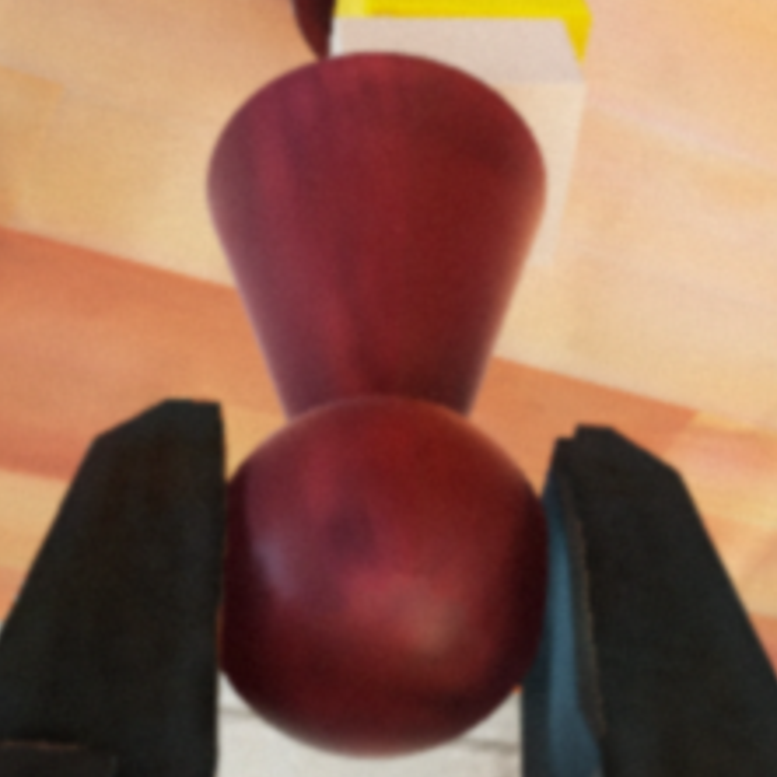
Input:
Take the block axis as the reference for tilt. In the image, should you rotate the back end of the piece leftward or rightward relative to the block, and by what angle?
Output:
Rightward, 6°

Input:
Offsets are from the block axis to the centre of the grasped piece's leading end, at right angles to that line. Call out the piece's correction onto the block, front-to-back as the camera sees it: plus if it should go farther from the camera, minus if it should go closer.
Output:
+3.2 mm

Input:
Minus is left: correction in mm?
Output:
9.2 mm
